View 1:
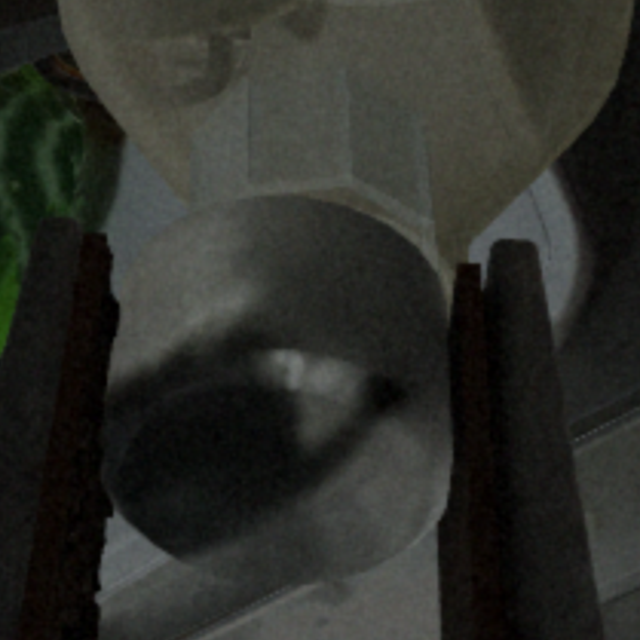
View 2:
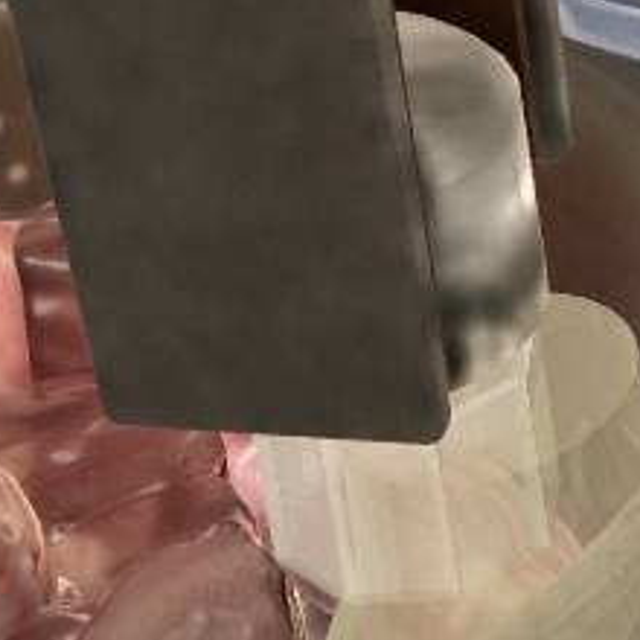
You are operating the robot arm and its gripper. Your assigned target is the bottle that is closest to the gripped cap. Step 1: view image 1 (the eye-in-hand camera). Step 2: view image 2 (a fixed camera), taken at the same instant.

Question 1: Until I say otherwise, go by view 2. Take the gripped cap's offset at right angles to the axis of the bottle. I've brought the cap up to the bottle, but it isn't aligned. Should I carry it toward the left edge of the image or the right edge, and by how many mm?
The right edge, 1.6 mm
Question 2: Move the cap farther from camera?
Yes
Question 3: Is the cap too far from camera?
No
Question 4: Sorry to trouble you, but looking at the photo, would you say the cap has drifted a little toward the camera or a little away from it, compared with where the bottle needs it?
toward
